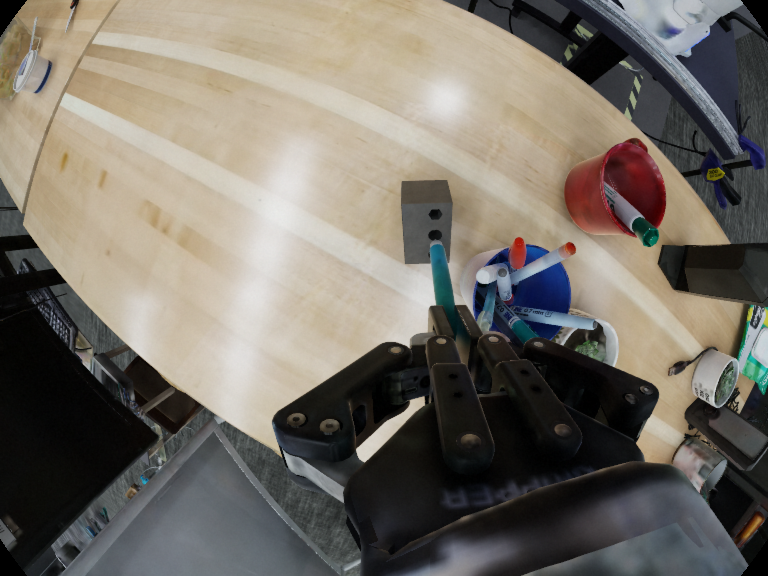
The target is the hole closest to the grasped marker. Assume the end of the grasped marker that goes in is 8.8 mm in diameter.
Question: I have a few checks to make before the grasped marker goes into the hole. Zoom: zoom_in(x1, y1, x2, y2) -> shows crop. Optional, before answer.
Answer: zoom_in(390, 190, 490, 290)
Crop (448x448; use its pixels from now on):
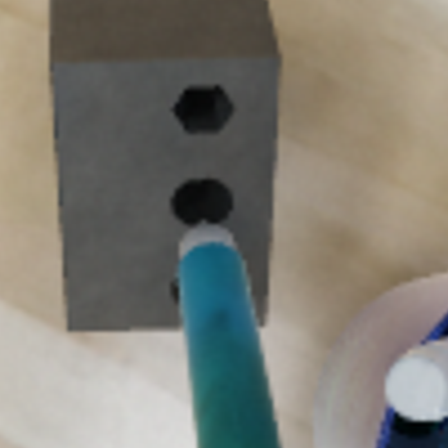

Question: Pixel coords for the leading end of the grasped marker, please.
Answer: [203, 222]

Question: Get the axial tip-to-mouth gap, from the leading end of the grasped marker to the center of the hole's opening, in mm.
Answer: 9.7

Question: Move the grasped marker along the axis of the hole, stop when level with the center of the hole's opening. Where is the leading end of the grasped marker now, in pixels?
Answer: [199, 188]

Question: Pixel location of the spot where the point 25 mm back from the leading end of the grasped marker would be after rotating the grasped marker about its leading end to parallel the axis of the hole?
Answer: [214, 324]

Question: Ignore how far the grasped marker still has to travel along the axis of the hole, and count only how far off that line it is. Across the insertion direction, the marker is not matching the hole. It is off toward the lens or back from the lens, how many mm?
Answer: Toward the lens, 3.2 mm.

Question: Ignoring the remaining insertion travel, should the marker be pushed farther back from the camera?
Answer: Yes.

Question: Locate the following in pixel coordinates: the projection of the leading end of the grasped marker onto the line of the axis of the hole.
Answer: [206, 238]

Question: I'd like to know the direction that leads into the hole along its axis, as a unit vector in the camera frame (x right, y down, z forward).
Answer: [0.06, -0.72, 0.69]

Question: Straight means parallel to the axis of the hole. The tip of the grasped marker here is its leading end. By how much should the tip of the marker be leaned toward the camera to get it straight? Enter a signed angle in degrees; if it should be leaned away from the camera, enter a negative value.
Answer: 7°

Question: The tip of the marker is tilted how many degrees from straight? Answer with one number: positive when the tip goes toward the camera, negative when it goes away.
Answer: -7°

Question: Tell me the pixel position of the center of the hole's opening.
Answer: [202, 203]

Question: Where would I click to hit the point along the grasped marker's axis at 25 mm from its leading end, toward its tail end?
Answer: [217, 307]

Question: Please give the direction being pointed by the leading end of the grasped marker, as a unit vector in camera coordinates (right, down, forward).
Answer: [0.05, -0.63, 0.78]

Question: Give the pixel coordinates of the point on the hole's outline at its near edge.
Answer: [199, 177]
